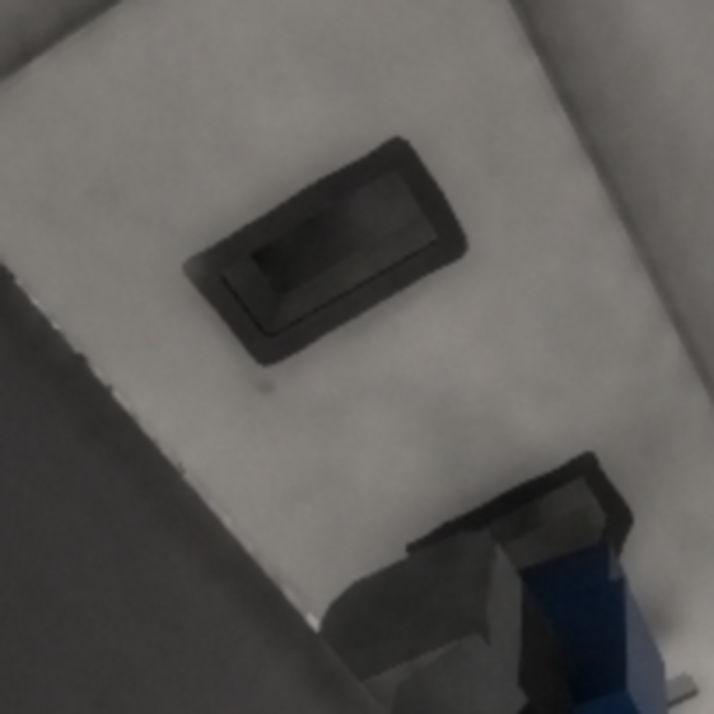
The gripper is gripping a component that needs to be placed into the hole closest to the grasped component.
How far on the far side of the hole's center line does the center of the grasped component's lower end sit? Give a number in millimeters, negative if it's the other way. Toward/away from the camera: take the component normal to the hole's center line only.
2.7
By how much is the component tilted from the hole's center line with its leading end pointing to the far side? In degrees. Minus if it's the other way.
-1
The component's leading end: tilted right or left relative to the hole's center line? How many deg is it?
Right, 5 degrees
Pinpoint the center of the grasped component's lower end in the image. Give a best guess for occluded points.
x=550, y=591
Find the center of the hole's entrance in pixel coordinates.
x=529, y=547
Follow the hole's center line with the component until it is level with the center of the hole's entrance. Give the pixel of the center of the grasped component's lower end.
x=547, y=566
